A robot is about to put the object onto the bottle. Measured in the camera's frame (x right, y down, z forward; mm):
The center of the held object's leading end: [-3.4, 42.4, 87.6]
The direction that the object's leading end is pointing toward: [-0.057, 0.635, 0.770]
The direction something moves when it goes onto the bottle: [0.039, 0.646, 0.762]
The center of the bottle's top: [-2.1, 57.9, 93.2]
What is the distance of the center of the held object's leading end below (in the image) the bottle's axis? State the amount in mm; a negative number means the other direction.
-8
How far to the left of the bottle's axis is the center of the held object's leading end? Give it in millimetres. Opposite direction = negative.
1
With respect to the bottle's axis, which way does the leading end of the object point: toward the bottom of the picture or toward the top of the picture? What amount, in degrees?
0.8° up
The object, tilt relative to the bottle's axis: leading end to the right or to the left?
Left
